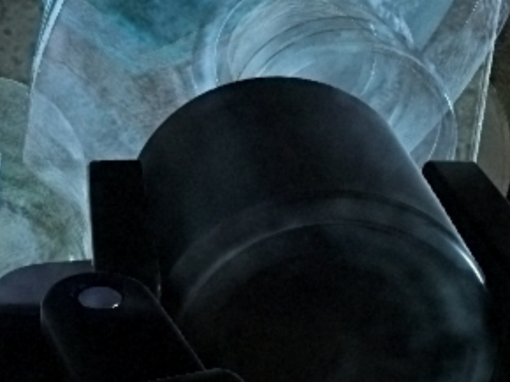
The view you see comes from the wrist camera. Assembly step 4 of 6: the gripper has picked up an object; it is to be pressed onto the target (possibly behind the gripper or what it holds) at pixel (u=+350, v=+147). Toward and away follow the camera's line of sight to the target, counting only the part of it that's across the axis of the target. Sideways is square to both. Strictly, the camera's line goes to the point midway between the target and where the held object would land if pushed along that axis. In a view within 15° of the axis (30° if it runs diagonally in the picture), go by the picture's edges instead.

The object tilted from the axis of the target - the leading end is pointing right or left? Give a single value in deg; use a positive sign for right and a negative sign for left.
0
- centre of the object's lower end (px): [270, 210]
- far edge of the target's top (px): [392, 235]
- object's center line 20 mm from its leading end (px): [293, 272]
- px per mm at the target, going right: 6.3
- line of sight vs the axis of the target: 25 degrees
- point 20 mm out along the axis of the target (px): [380, 197]
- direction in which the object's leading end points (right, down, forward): [-0.04, -0.38, 0.92]
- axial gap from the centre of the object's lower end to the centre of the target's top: 19 mm
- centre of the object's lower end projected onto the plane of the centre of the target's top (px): [252, 163]
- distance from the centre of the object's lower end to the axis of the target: 16 mm
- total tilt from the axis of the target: 0 degrees
